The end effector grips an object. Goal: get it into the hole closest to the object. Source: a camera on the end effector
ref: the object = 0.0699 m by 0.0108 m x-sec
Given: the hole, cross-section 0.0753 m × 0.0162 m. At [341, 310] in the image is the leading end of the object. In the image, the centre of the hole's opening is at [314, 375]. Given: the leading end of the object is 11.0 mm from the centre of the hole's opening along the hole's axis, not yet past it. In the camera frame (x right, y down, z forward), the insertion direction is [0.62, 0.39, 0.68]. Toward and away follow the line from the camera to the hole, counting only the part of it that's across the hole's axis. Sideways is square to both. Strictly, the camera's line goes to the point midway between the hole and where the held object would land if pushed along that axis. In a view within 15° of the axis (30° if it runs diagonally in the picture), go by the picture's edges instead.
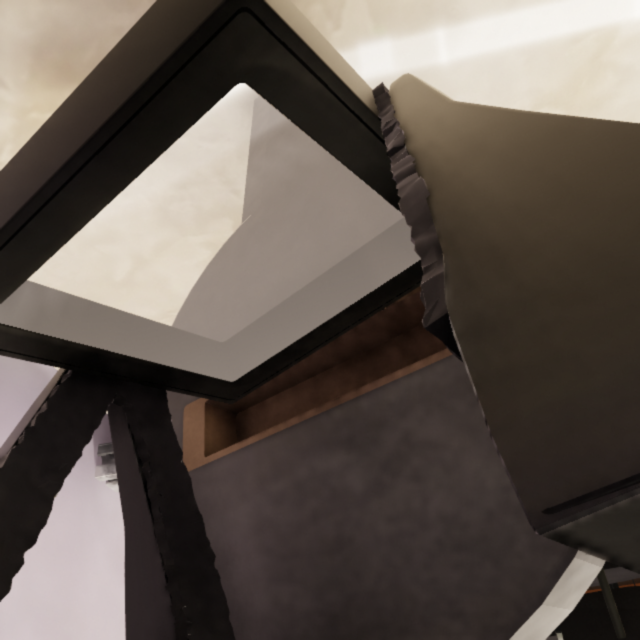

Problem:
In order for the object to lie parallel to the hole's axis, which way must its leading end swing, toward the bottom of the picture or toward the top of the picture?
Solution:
Down

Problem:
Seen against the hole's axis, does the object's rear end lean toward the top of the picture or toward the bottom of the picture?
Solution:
Down

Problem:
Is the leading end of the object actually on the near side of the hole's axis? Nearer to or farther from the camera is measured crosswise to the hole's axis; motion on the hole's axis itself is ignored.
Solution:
Yes

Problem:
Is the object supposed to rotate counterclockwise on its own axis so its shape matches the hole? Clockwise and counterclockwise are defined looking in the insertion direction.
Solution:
No

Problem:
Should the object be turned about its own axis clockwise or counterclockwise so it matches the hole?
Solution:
Clockwise

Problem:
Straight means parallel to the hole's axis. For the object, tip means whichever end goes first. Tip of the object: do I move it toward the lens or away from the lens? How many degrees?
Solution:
Toward the lens, 8°

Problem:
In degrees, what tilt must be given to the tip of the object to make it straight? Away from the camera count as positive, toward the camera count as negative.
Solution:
-8°

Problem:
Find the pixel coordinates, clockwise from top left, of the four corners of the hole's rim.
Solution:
[204, 401], [446, 277], [464, 340], [204, 457]

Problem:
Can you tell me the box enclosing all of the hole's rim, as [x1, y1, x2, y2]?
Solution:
[204, 277, 464, 457]

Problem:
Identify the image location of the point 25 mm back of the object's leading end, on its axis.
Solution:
[266, 273]

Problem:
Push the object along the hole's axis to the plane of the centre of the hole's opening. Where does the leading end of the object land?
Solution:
[370, 329]
